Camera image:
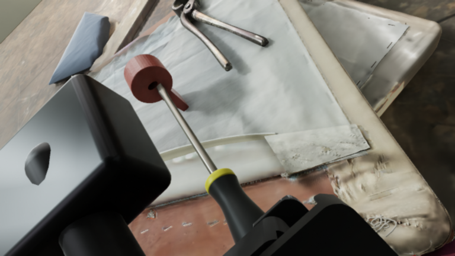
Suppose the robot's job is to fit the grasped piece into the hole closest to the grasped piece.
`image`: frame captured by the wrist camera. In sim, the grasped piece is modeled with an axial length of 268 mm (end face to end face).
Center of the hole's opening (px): (152, 85)
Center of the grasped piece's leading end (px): (158, 85)
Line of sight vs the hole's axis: 34 degrees
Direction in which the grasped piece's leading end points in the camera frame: [-0.49, -0.60, 0.64]
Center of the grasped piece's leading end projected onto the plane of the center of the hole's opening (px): (157, 84)
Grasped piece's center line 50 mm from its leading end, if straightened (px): (173, 108)

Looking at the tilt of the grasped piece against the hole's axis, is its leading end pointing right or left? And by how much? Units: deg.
Right, 1 degree
